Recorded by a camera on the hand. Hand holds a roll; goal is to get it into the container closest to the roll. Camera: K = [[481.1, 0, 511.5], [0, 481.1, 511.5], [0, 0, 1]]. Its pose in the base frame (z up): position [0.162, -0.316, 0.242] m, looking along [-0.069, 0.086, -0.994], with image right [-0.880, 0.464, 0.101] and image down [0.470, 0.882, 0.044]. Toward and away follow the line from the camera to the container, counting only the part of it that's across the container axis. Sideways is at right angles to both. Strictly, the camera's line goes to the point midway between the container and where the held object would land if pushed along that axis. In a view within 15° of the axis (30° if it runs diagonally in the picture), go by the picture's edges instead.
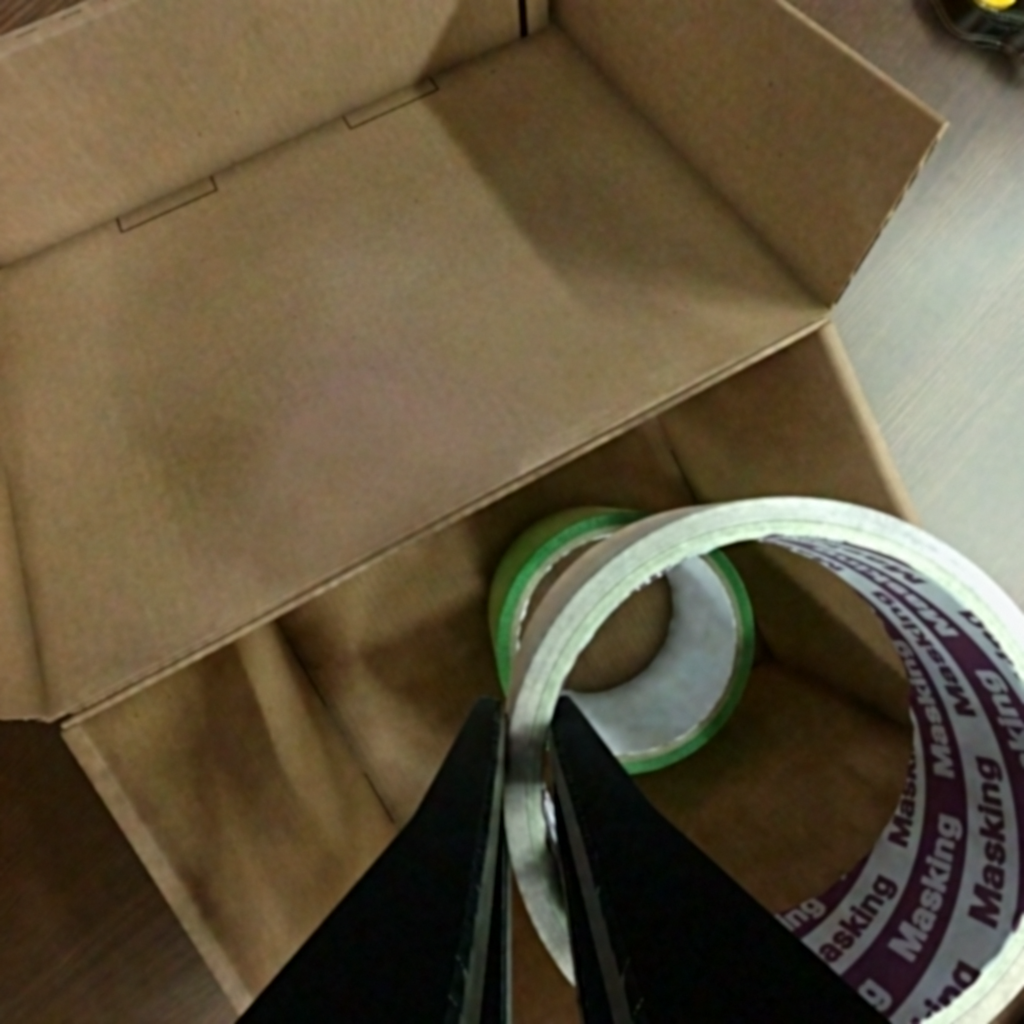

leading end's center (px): (723, 723)
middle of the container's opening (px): (599, 760)
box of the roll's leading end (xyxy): [505, 505, 942, 949]
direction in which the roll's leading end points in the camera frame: [0.00, 0.04, 1.00]
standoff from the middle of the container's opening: 13 mm
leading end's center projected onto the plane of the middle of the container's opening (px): (693, 696)
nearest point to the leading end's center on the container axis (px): (617, 797)
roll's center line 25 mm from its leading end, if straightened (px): (810, 801)
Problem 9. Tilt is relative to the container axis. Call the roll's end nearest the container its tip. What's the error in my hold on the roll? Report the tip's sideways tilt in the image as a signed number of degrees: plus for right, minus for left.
2°
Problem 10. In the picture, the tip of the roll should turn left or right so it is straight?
left
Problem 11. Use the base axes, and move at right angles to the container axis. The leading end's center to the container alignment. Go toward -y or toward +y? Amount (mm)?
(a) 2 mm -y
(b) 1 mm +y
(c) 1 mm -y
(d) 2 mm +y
d
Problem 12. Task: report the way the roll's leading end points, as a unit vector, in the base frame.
[-0.05, 0.12, -0.99]
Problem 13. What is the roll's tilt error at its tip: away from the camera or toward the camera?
The tip is off by 7° away from the camera.
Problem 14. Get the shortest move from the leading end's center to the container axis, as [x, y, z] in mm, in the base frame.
[26.2, 2.1, 0.0]
